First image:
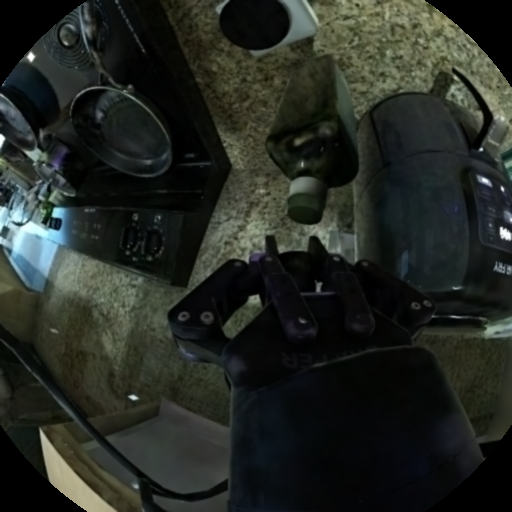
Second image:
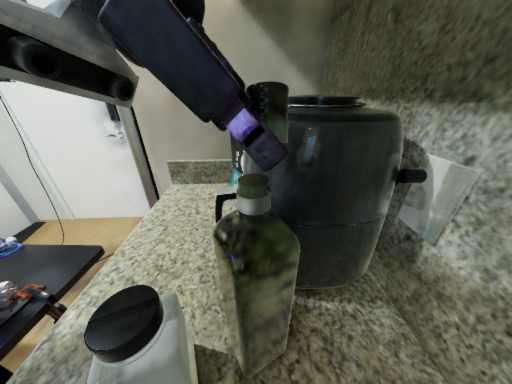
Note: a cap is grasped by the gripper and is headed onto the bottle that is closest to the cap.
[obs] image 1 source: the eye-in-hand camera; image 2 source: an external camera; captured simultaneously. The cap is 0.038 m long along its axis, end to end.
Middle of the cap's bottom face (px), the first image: (293, 258)
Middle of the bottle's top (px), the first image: (304, 216)
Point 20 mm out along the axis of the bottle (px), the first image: (300, 239)
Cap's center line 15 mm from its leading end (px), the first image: (294, 277)
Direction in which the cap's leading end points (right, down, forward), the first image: [0.00, -0.93, 0.37]
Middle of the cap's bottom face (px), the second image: (267, 143)
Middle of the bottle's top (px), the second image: (253, 179)
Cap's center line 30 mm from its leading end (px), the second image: (267, 100)
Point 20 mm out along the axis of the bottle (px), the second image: (253, 156)
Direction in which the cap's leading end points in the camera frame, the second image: [0.02, 0.97, 0.24]
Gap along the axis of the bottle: 31 mm
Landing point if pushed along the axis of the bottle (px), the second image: (266, 180)
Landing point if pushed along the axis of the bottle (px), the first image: (300, 222)
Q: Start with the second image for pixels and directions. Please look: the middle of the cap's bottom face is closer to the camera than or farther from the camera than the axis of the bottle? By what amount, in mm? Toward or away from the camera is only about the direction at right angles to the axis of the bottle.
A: Closer, 2 mm
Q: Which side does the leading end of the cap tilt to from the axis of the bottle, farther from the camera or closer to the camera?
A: Closer
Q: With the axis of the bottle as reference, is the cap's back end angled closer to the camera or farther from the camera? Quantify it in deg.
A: Farther, 14°
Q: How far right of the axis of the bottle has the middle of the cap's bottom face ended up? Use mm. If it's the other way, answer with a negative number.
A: +11
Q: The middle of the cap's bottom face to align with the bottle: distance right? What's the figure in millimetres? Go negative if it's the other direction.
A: -11
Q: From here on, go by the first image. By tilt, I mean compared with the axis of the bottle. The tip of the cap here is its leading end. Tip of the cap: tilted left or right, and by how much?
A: Left by 14°
